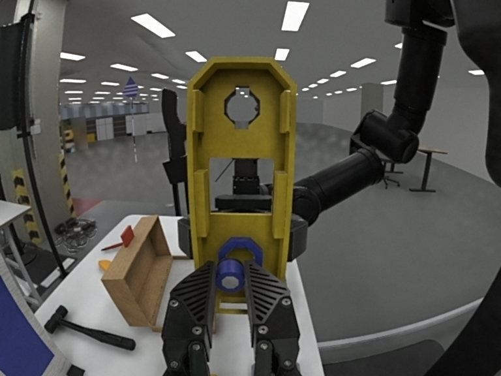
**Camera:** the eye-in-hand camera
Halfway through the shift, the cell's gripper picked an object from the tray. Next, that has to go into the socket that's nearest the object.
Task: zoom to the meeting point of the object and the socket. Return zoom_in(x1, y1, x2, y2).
zoom_in(180, 230, 280, 330)
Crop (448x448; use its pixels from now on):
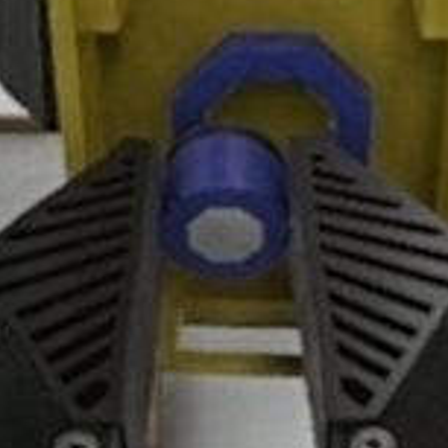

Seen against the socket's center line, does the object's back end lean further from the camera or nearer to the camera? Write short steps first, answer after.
Leading end at (224, 163)
10 mm back along its center line: (224, 199)
If it were straight, that would be at (220, 194)
The difference has a component of 3.9 px further from the camera
At about 4.65 px/mm, that's 3.9 / 4.65 = 0.8 mm
Its back end leans asin(0.8 / 10) = 5° that way, so its leading end points nearer to the camera
Answer: Further

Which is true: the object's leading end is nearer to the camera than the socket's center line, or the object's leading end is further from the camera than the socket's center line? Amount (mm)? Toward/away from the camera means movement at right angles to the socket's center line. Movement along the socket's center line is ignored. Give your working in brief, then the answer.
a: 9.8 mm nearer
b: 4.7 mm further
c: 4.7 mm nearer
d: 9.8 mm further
Leading end at (224, 163), socket at (270, 139)
Gap along the axis ≈ 2.5 mm
Pushed straight in, it lands at (225, 156)
Its miss has a component of 21.3 px further from the camera
Scale that way ≈ 4.58 px/mm
Offset = 21.3 / 4.58 = 4.7 mm
Answer: b
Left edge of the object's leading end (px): (165, 160)
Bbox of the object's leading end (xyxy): [165, 117, 282, 206]
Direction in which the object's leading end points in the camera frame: [-0.08, -0.33, 0.94]
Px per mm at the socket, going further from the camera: 4.6
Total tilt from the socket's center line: 7 deg
